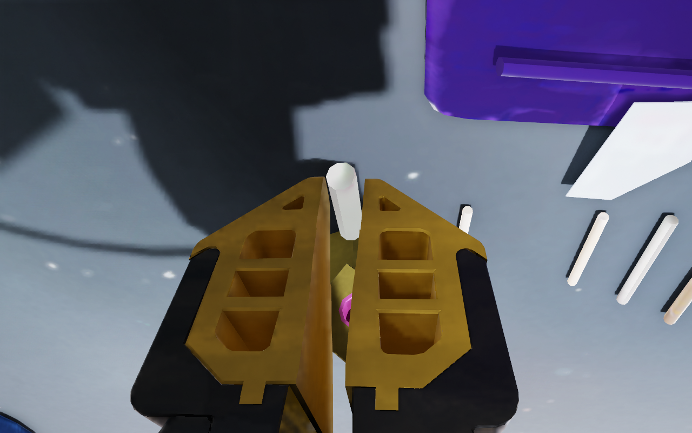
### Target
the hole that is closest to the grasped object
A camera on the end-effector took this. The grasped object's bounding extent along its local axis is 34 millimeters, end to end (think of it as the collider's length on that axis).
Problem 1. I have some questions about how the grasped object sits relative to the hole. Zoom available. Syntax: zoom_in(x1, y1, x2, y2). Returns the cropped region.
zoom_in(230, 160, 470, 400)
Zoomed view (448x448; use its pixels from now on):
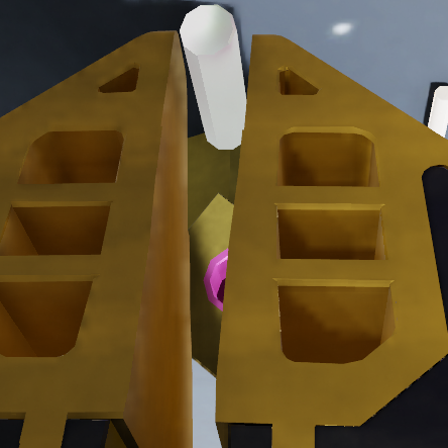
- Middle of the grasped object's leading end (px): (227, 128)
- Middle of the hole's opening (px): (236, 280)
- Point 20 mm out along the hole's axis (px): (231, 262)
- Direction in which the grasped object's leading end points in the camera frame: [0.08, 0.37, 0.93]
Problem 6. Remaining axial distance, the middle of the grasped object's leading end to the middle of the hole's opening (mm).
Can't tell exactly when looking along the axis: about 21 to 41 mm. A side view would help.
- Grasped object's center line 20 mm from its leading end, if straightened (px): (219, 87)
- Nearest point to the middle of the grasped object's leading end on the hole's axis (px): (227, 251)
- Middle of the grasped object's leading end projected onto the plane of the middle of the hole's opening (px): (235, 175)
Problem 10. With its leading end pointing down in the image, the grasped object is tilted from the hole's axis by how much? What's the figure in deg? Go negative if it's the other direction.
4.9
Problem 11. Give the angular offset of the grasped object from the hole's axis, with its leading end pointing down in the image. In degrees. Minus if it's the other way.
4.9
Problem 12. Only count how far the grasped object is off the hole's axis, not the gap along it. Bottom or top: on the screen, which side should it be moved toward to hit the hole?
bottom
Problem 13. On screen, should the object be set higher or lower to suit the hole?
lower
